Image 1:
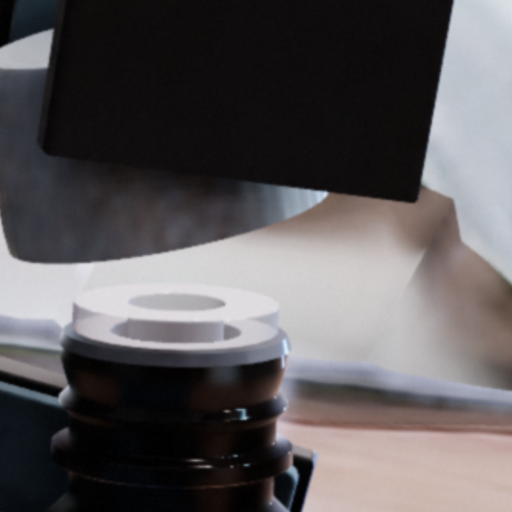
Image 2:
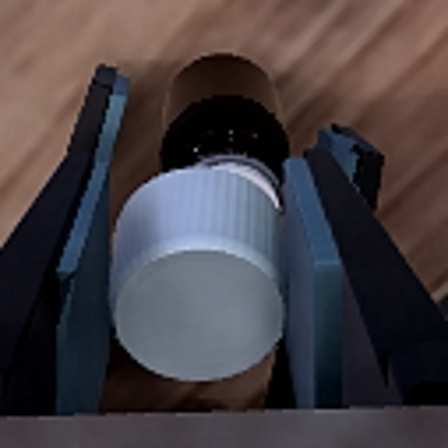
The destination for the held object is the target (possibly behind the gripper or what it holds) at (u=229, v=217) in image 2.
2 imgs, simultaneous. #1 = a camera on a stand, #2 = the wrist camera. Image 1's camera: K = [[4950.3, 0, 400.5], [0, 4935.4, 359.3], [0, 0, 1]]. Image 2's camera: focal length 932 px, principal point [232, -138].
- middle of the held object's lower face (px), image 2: [200, 237]
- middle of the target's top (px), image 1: [176, 301]
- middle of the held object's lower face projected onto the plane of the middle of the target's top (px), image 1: [167, 290]
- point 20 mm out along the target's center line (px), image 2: [234, 286]

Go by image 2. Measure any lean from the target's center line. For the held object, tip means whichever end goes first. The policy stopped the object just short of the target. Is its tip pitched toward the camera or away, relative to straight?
Its tip is pitched toward the camera.

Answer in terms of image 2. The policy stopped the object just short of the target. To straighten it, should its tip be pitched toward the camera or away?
Its tip should be pitched away from the camera.
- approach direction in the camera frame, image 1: [-0.04, 0.98, 0.19]

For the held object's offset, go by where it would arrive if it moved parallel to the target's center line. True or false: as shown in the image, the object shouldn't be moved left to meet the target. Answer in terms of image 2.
True

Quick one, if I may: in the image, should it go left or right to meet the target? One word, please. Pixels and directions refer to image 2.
right
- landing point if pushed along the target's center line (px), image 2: [199, 218]

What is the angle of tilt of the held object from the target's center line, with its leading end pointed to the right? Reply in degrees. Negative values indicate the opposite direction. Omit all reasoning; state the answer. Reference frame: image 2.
1

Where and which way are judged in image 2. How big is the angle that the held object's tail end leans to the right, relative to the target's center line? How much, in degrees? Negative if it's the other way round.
-1
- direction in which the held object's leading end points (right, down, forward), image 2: [-0.03, -0.34, 0.94]
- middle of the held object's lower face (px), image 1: [169, 219]
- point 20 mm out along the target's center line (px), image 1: [182, 60]

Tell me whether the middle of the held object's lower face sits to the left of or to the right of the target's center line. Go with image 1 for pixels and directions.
left

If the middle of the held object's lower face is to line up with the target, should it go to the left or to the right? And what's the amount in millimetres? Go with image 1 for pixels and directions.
right, 0.8 mm

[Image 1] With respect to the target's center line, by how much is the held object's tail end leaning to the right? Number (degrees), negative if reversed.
-13

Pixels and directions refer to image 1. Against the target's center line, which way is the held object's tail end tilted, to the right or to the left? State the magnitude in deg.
left, 13°
